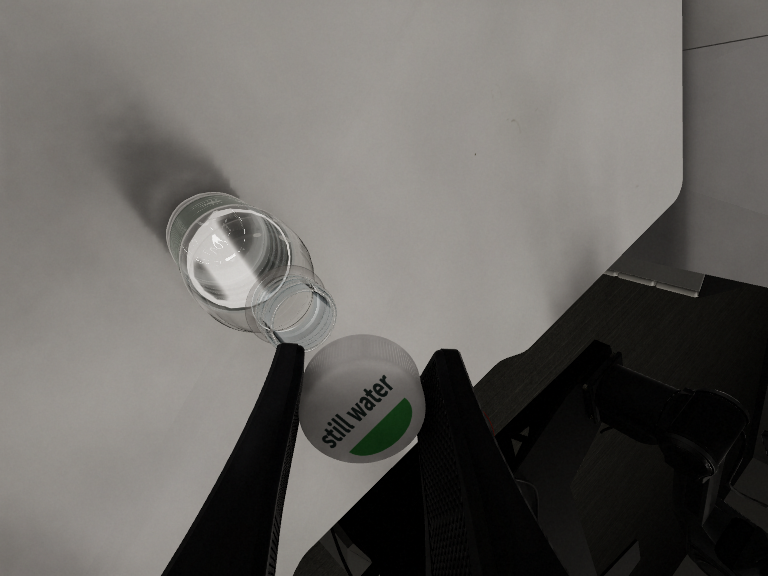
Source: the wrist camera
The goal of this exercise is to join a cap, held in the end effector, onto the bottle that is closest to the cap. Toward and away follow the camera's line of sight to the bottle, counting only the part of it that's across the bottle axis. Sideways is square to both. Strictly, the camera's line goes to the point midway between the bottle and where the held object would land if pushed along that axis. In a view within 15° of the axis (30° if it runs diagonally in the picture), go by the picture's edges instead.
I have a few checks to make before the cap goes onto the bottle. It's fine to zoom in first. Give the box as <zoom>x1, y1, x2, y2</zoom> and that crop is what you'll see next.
<zoom>160, 230, 440, 510</zoom>
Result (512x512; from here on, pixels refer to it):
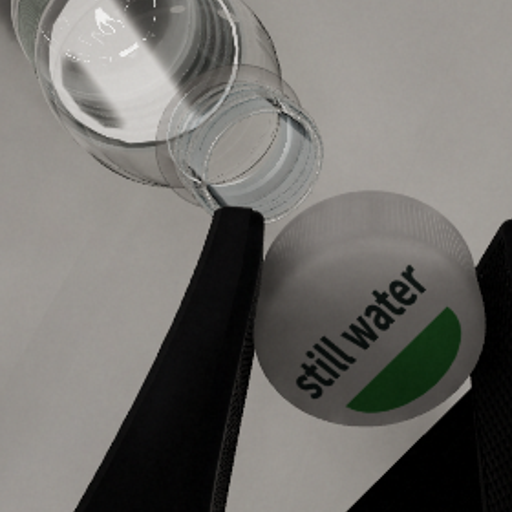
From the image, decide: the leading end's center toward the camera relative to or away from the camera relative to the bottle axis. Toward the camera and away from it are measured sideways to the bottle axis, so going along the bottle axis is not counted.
away
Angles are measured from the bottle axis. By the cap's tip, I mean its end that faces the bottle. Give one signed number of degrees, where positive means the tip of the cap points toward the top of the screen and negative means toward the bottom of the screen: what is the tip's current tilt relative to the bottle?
22.7
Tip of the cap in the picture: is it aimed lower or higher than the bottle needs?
higher
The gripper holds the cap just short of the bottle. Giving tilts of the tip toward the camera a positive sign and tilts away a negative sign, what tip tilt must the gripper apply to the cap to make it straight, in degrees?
+16.0°
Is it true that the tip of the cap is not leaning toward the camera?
Yes
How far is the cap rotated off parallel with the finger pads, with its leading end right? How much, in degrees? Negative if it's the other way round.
0.5
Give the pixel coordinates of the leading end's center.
(368, 285)
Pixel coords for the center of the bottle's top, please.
(264, 168)
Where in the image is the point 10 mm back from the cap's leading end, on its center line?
(370, 329)
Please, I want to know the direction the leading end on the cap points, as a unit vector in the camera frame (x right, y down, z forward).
[-0.08, -0.35, 0.93]
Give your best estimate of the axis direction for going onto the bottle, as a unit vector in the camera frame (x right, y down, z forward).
[-0.53, -0.28, 0.80]
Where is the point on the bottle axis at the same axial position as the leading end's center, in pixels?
(370, 269)
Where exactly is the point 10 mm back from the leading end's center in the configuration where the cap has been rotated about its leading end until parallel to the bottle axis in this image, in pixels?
(404, 321)
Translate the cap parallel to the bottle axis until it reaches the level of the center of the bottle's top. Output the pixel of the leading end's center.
(263, 180)
